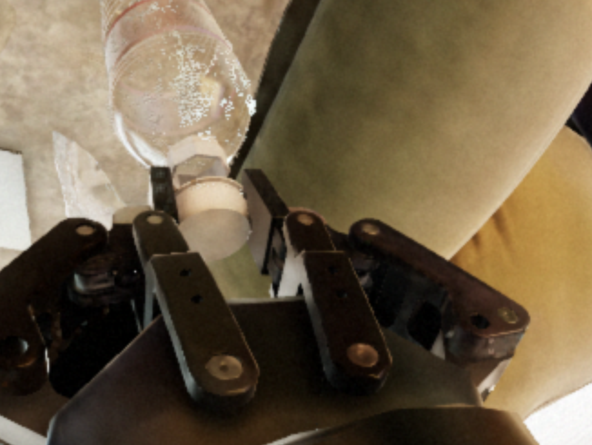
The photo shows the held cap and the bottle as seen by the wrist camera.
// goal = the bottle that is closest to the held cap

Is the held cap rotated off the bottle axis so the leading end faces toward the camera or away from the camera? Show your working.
Leading end at (206, 208)
10 mm back along its center line: (211, 228)
If it were straight, that would be at (211, 230)
The difference has a component of 1.4 px toward the camera
At about 1.76 px/mm, that's 1.4 / 1.76 = 0.8 mm
Its tail end leans asin(0.8 / 10) = 5° that way, so its leading end points away from the camera
Answer: away
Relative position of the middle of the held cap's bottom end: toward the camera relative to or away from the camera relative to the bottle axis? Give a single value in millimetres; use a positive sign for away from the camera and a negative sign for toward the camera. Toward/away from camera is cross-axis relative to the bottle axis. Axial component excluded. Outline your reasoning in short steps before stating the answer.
Leading end at (206, 208), bottle at (199, 177)
Gap along the axis ≈ 20.2 mm
Pushed straight on, it lands at (195, 168)
Its miss has a component of 9.2 px toward the camera
Scale that way ≈ 1.8 px/mm
Offset = 9.2 / 1.8 = 5.1 mm
Answer: -5.1
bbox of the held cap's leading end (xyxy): [163, 175, 247, 236]
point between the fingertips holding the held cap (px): (203, 193)
